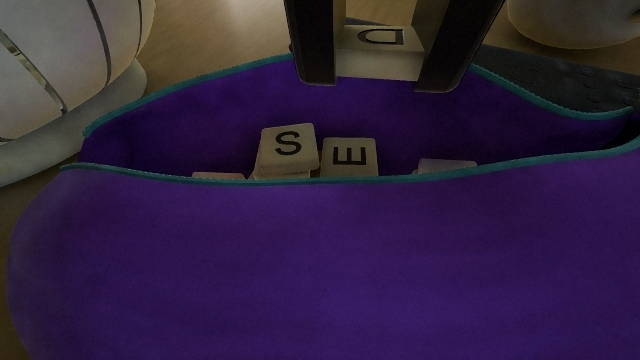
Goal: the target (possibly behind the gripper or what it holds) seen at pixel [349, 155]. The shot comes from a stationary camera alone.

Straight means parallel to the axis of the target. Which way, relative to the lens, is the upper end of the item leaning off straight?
Away from the lens
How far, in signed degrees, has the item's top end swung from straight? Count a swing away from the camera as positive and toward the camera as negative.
+9°
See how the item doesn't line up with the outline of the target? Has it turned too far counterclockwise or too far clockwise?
clockwise
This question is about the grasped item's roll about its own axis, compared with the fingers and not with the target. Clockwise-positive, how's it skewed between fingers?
+4°
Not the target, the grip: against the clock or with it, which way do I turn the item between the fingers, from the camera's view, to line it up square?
against
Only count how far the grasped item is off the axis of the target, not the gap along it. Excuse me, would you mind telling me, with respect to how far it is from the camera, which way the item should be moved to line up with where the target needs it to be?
Farther from the camera
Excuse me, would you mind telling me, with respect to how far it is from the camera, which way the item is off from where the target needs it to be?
Too near the camera
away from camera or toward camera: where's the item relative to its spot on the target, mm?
toward camera, 3.3 mm
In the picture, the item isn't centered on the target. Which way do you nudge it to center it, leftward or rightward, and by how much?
Leftward, 4.4 mm
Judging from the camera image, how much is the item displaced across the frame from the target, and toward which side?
4.4 mm toward the right
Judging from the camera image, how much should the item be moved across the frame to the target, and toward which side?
4.4 mm toward the left
